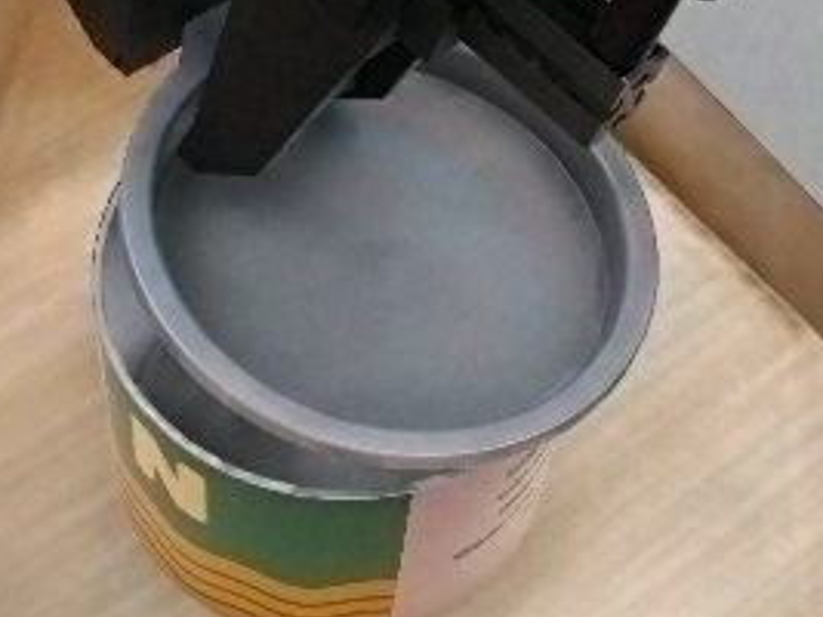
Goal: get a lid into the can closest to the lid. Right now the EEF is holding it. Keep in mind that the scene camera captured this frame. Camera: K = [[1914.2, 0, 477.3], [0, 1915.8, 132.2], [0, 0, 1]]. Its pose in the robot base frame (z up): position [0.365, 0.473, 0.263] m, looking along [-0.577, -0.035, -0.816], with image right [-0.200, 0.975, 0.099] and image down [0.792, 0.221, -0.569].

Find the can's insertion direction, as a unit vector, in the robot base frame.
[0.00, 0.00, -1.00]
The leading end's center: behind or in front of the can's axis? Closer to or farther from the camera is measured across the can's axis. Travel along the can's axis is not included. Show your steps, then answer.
Leading end at (382, 252), can at (346, 266)
Gap along the axis ≈ 8.0 mm
Pushed straight in, it lands at (378, 285)
Its miss has a component of 15.6 px toward the viewer
Scale that way ≈ 6.74 px/mm
Offset = 15.6 / 6.74 = 2.3 mm
Answer: In front
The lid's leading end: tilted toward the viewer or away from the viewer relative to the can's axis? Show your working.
Leading end at (382, 252)
10 mm back along its center line: (400, 206)
If it were straight, that would be at (387, 209)
The difference has a component of 4.7 px away from the viewer
At about 7.0 px/mm, that's 4.7 / 7.0 = 0.7 mm
Its upper end leans asin(0.7 / 10) = 4° that way, so its leading end points toward the viewer
Answer: Toward
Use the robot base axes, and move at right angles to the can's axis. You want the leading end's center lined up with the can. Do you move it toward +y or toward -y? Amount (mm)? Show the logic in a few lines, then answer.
Move to the right ≈ -4.4 mm, along [-0.15, 0.99, 0.00]
Move away from the viewer ≈ 2.3 mm, along [-0.99, -0.15, 0.00]
y: -4.4 × 0.99 + 2.3 × -0.15 = -4.7 mm
Answer: 4.7 mm -y
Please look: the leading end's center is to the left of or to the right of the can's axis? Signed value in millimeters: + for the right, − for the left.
4.4
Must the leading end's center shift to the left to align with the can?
Yes
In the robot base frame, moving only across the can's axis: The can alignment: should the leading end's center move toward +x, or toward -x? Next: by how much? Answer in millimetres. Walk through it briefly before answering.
Move to the right ≈ -4.4 mm, along [-0.15, 0.99, 0.00]
Move away from the viewer ≈ 2.3 mm, along [-0.99, -0.15, 0.00]
x: -4.4 × -0.15 + 2.3 × -0.99 = -1.6 mm
Answer: 1.6 mm -x
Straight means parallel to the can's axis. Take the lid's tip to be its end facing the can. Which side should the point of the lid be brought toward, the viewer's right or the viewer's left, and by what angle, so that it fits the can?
The viewer's right, 9°
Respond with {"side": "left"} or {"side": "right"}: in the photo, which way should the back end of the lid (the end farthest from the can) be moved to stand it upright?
{"side": "left"}
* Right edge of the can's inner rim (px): (585, 289)
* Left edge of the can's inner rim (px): (103, 243)
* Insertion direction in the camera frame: [-0.10, 0.57, 0.82]
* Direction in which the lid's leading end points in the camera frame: [-0.26, 0.60, 0.76]
